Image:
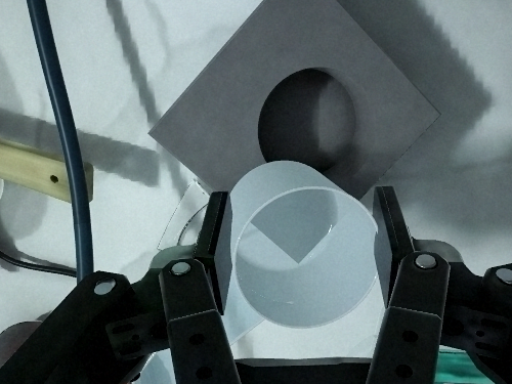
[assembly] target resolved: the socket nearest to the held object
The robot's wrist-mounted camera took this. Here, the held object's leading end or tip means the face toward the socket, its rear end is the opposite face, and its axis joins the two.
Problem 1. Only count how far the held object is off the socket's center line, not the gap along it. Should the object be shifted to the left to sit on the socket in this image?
No

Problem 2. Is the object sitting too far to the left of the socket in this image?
Yes

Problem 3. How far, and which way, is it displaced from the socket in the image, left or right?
15.7 mm left

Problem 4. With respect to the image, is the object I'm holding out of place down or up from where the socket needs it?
down

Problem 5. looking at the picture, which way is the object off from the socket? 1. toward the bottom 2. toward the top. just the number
1

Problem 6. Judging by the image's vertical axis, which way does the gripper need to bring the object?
Up

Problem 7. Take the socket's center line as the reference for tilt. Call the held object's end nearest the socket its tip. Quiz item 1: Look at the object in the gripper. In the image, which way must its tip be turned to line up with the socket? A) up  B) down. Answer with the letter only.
B

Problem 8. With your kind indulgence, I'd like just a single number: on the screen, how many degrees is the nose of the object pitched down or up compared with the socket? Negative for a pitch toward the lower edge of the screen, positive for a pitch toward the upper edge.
+2°

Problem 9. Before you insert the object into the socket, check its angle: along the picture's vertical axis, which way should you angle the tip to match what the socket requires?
Down

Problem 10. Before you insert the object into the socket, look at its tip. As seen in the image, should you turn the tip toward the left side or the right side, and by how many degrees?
The right side, 2 degrees
